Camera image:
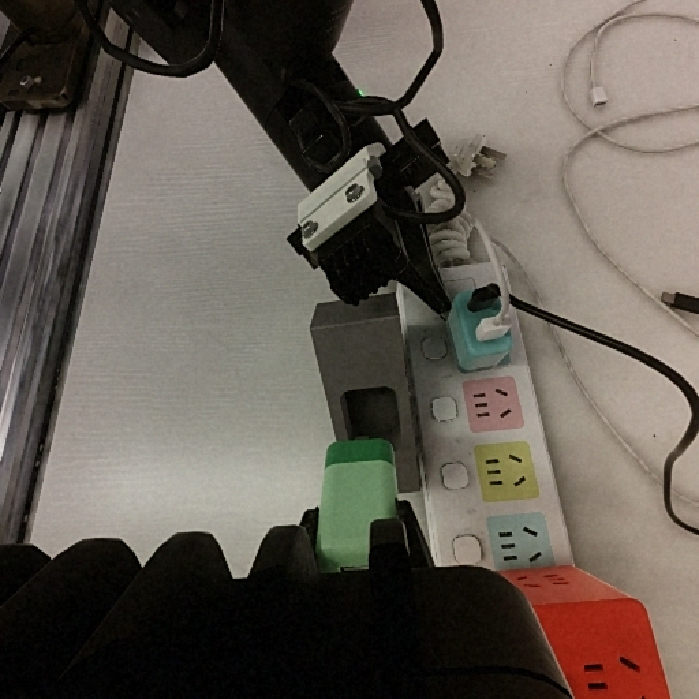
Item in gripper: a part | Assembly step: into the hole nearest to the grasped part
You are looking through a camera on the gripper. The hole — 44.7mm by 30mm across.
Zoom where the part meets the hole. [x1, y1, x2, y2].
[190, 230, 560, 600]
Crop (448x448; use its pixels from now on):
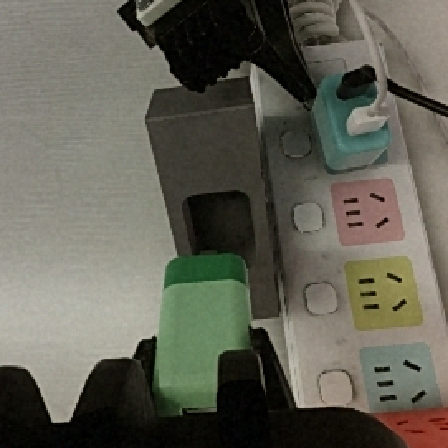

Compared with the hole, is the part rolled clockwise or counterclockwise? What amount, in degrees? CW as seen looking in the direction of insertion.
clockwise, 3°
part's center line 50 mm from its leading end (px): [210, 392]
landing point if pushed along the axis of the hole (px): [210, 205]

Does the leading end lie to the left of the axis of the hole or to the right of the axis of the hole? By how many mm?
left, 4.4 mm
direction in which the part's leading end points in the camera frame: [0.03, -0.48, 0.88]

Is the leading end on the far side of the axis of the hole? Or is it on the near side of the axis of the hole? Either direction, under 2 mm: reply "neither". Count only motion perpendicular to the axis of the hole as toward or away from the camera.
near side

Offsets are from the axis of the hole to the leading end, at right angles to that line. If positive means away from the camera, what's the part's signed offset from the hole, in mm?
-15.7 mm
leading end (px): [210, 264]
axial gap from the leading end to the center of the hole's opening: 37.8 mm
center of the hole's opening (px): [220, 233]

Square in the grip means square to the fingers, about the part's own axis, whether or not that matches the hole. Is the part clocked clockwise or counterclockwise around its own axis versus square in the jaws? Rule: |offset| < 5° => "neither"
neither
